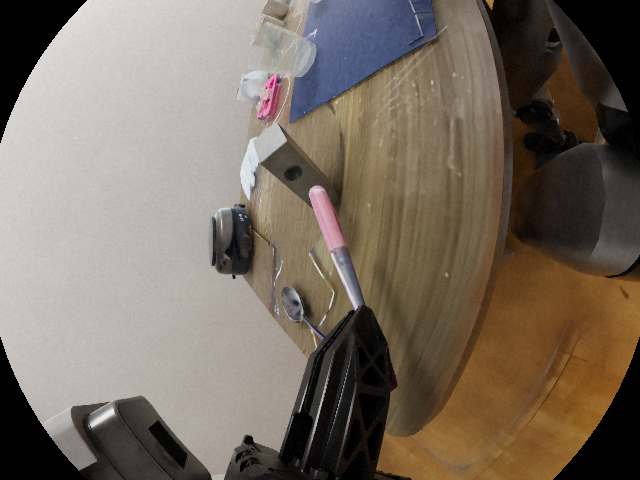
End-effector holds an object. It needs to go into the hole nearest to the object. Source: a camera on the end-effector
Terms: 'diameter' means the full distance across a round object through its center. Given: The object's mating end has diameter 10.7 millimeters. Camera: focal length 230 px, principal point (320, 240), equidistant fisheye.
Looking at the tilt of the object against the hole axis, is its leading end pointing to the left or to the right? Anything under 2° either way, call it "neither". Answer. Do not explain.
right

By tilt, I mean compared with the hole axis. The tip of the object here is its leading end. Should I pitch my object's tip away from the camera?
Yes.

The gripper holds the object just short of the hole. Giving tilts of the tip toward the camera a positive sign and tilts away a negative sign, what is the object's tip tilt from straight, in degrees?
+8°

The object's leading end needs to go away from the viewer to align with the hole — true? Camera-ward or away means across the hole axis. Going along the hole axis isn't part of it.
yes

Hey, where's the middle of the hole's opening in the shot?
(293, 173)

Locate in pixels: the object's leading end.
(315, 188)

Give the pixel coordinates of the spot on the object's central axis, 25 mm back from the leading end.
(327, 221)

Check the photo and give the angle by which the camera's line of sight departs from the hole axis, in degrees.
39

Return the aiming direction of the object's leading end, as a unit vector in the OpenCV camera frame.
[-0.29, -0.85, 0.43]

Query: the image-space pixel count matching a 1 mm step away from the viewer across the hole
1.0

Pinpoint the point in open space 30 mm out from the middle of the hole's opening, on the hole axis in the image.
(305, 199)

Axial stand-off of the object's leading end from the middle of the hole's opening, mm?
33.3 mm

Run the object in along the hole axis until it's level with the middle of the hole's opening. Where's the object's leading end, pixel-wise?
(299, 160)

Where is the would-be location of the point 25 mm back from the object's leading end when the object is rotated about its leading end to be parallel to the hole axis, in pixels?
(330, 216)

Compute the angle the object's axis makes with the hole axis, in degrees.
10
